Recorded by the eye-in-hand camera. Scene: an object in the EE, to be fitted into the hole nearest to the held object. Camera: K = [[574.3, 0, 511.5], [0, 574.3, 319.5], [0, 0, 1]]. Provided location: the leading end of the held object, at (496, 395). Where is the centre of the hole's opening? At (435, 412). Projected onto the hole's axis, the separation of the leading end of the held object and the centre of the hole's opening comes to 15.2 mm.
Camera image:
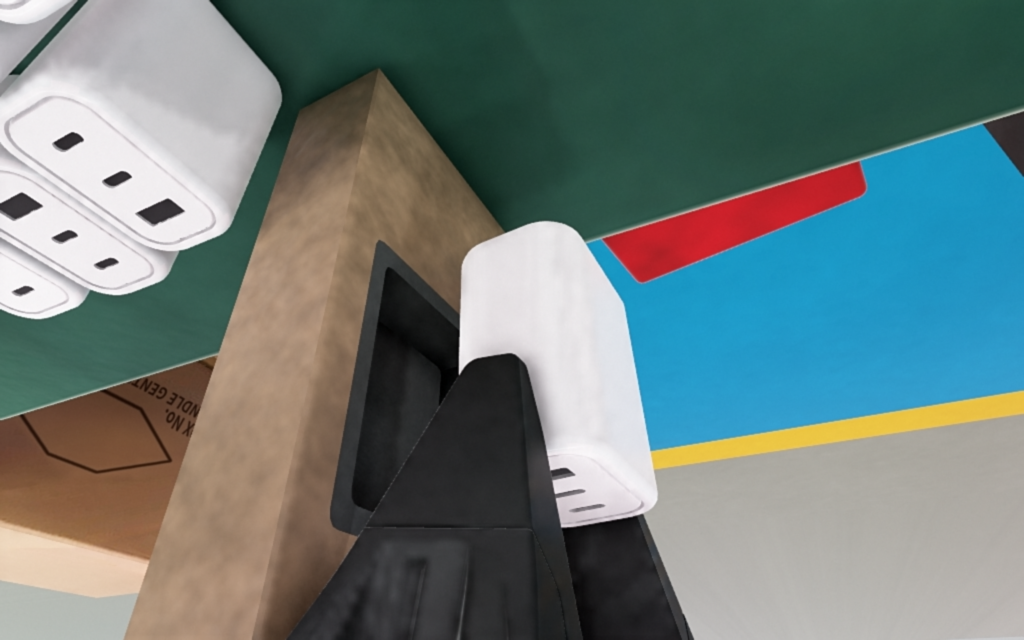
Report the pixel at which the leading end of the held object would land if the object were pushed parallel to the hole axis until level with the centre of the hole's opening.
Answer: (440, 408)
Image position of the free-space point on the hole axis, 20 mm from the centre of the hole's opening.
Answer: (511, 393)
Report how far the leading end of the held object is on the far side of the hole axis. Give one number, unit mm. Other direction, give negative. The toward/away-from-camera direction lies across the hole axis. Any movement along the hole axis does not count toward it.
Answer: +2.3
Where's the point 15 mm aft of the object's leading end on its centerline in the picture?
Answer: (555, 378)
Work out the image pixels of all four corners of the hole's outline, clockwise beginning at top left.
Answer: (386, 263), (488, 357), (483, 556), (349, 502)
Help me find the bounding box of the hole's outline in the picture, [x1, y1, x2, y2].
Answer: [349, 263, 488, 556]
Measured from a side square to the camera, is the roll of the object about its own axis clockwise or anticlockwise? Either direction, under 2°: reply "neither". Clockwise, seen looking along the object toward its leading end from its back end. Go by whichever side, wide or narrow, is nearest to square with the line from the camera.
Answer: clockwise
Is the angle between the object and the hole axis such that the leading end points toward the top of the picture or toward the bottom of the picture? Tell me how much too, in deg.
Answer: down, 2°
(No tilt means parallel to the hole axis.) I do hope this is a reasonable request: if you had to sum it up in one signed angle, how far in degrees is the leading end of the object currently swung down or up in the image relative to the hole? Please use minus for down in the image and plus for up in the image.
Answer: -2°
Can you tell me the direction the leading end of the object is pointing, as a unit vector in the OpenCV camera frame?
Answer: [-0.88, 0.30, 0.37]
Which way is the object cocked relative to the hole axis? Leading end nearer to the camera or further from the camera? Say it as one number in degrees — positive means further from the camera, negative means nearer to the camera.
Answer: 0
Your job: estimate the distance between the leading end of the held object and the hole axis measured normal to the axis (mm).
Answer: 2.4 mm
